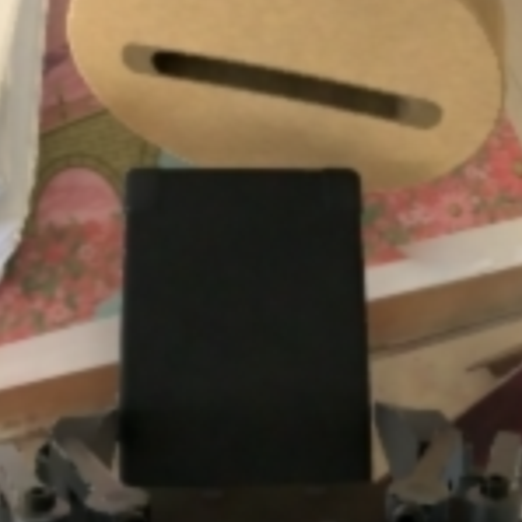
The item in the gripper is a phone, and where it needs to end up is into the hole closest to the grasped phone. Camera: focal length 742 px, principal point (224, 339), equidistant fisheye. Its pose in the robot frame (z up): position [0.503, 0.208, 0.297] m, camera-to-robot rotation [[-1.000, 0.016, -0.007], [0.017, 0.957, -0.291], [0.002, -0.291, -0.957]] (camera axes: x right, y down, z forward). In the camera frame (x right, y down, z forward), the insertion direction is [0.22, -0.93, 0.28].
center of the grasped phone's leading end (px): (242, 167)
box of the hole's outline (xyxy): [150, 48, 414, 122]
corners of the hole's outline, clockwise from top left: (150, 48), (414, 100), (405, 122), (153, 73)
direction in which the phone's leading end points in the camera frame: [-0.01, -0.98, 0.22]
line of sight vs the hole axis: 53°
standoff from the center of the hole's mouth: 15.3 mm
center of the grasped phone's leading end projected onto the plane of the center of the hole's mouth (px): (251, 131)

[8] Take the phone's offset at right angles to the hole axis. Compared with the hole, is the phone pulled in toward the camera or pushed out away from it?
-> Pushed out

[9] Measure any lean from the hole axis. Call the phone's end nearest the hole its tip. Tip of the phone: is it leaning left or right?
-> Left.

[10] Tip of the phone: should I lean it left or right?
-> Right.

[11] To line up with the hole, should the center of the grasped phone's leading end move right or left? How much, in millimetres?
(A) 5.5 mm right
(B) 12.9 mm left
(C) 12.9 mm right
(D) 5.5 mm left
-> A

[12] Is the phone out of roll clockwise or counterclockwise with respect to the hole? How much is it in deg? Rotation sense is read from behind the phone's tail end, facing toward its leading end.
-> clockwise, 1°

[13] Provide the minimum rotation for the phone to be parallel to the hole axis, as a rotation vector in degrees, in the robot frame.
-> [4, -1, -13]

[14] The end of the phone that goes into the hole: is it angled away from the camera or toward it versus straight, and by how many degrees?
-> Toward the camera, 3°

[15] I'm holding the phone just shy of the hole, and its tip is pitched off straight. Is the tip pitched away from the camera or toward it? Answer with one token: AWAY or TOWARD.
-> TOWARD

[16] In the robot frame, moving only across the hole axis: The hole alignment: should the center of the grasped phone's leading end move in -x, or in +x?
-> -x

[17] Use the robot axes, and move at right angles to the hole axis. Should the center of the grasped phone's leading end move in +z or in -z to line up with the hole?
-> +z

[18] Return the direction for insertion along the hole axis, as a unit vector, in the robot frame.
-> [-0.23, -0.97, 0.00]
